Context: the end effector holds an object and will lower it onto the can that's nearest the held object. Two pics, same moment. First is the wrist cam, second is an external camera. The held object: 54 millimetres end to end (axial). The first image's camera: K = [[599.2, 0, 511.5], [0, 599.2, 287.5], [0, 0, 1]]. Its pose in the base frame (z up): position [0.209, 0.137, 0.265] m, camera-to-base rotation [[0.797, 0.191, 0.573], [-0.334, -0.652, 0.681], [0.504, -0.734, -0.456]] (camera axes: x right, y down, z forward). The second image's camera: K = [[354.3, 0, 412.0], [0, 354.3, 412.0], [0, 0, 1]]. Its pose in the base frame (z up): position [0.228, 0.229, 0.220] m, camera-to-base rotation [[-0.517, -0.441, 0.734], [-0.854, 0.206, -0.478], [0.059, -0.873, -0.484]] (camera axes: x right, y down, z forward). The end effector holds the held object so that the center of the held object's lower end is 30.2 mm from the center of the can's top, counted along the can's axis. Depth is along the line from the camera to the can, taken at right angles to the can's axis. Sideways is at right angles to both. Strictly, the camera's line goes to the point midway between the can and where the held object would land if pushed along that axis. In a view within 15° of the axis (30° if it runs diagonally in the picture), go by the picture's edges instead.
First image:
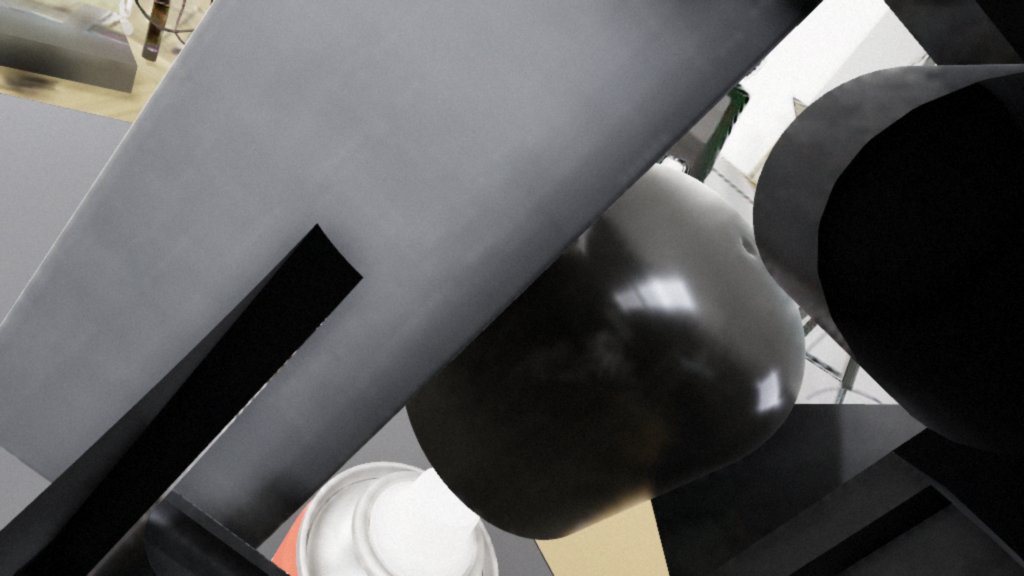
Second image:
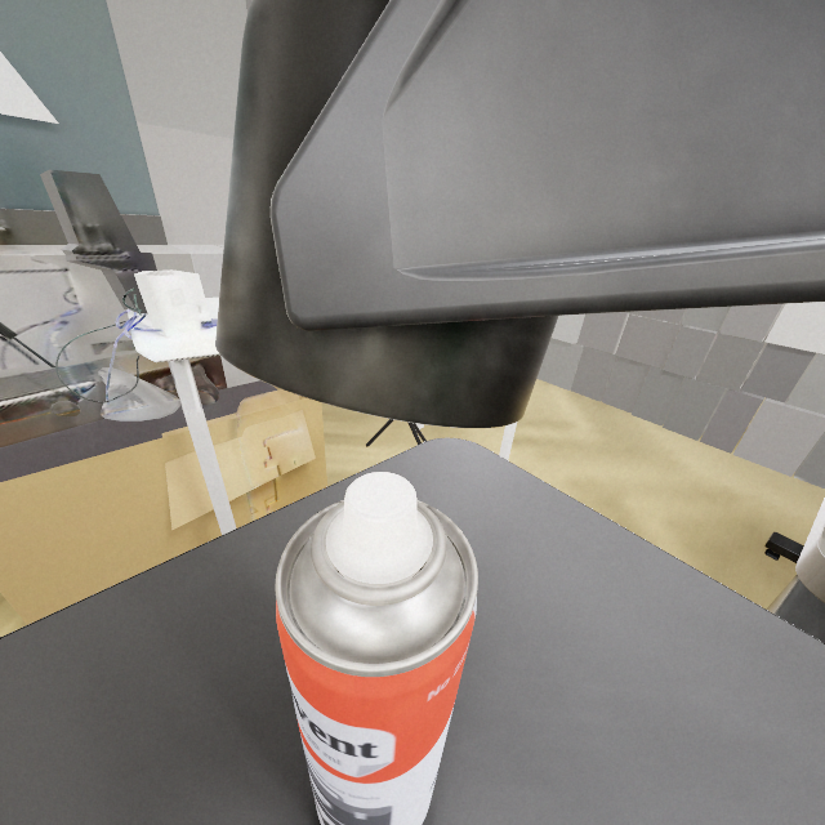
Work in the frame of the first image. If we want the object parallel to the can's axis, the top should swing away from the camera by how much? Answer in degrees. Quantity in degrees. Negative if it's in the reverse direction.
7

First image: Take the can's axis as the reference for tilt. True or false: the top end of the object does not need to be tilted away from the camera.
False

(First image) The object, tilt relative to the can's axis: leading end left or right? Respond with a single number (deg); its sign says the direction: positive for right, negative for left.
-14

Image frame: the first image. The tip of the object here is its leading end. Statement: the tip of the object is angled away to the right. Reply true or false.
false

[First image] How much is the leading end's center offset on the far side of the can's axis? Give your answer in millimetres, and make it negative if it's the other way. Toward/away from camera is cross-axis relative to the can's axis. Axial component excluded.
0.2
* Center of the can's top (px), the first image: (451, 495)
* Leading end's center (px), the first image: (516, 401)
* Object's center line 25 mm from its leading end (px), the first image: (607, 340)
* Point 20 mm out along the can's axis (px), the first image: (496, 439)
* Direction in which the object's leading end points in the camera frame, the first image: [-0.63, 0.53, 0.57]
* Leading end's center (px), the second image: (380, 369)
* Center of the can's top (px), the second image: (381, 492)
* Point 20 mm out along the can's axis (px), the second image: (383, 415)
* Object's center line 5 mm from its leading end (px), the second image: (386, 342)
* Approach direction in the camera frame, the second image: [-0.06, 0.87, 0.48]
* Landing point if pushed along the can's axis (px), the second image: (378, 496)
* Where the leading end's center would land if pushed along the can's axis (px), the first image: (446, 490)

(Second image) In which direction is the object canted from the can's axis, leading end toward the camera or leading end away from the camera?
Toward

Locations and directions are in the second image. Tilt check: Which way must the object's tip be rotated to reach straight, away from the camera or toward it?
The tip must be rotated 10° away from the camera.
